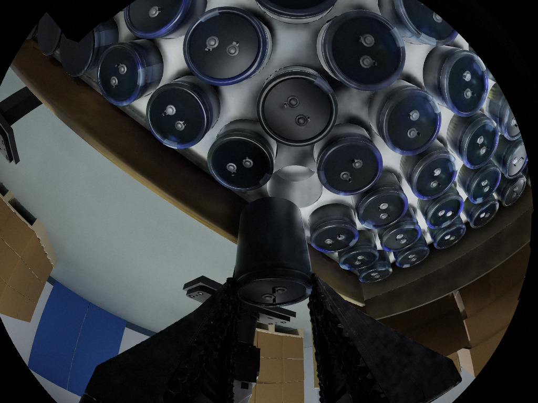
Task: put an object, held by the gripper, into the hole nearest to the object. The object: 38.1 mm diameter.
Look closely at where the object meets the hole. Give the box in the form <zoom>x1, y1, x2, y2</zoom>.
<zoom>150, 140, 380, 370</zoom>
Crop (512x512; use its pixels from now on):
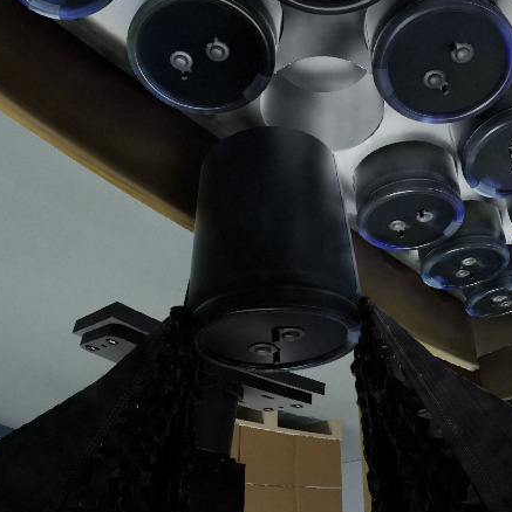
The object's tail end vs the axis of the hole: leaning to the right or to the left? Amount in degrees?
7 deg right
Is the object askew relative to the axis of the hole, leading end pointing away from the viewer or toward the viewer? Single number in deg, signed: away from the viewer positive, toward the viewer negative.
2
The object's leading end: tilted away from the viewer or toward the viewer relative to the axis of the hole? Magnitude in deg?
2 deg away
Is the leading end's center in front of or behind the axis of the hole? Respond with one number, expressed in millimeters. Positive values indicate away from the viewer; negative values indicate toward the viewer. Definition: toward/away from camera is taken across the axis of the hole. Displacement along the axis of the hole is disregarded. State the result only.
2
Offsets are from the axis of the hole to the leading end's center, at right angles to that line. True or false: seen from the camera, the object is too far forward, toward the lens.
False
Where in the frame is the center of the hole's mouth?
[322, 109]
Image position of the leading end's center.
[269, 175]
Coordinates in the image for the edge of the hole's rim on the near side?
[328, 57]
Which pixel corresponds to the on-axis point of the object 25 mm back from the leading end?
[272, 250]
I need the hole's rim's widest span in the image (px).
123
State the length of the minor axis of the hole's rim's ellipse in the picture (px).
94
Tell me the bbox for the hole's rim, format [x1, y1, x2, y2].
[261, 57, 383, 152]
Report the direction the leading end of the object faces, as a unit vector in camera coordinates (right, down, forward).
[-0.02, -0.66, 0.75]
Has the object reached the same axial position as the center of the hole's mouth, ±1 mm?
no
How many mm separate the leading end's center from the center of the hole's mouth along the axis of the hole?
28 mm
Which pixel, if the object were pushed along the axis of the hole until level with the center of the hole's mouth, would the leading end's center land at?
[277, 111]
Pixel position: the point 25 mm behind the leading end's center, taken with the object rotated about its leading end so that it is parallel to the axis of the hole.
[259, 252]
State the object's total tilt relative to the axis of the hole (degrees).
8
